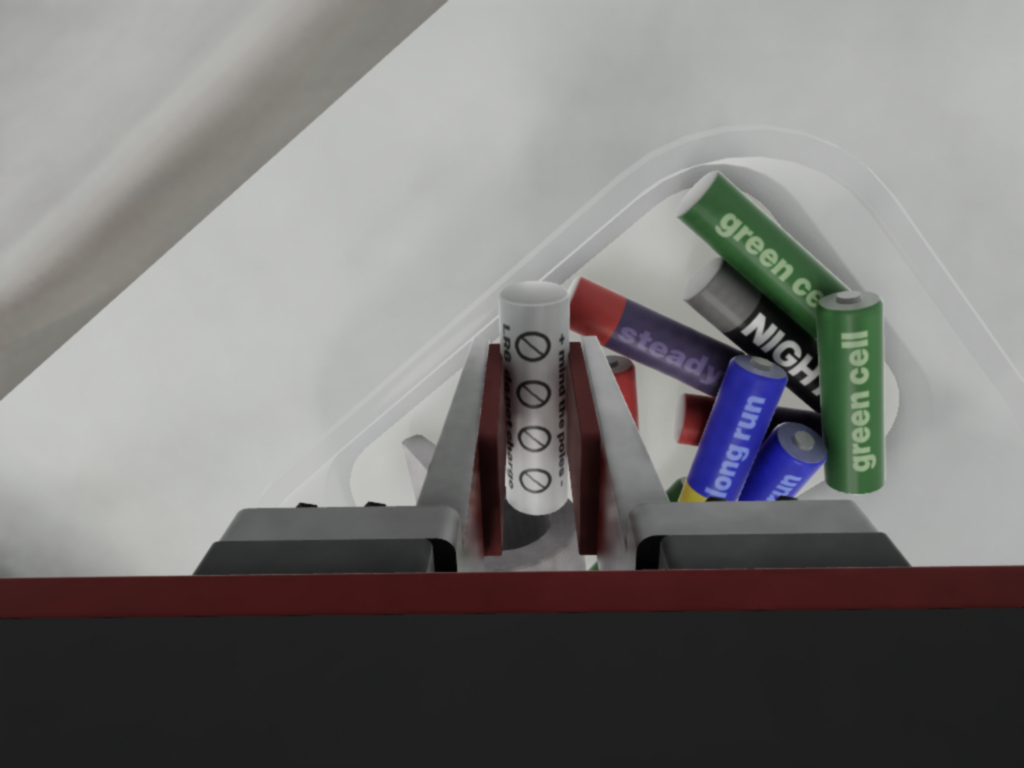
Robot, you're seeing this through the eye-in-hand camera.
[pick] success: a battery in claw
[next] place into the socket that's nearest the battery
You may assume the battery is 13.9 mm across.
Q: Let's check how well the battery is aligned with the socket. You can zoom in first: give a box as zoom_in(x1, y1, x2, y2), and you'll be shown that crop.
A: zoom_in(370, 340, 680, 650)
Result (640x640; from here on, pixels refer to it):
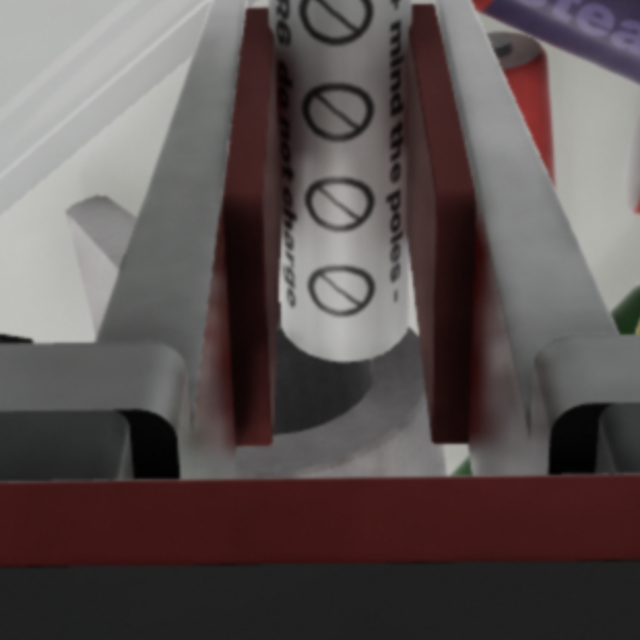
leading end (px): (345, 337)
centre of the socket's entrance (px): (286, 378)
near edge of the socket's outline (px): (293, 432)
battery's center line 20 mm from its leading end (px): (342, 178)
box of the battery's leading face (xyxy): [288, 304, 403, 372]
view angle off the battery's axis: 54°
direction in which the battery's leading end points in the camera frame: [0.03, 0.90, 0.44]
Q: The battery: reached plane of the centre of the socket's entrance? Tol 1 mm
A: no
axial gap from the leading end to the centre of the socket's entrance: 5 mm
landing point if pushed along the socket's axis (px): (351, 371)
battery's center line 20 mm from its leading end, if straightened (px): (320, 176)
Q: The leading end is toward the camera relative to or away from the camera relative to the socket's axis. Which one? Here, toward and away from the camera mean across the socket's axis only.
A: toward
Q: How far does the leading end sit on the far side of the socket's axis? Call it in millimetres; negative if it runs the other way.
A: -1
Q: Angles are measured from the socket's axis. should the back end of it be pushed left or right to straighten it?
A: left
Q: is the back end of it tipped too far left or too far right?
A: right
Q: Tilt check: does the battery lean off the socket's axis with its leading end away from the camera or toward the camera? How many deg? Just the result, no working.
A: 3° away
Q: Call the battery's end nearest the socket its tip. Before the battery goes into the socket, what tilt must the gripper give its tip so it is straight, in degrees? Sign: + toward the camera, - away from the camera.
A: +3°
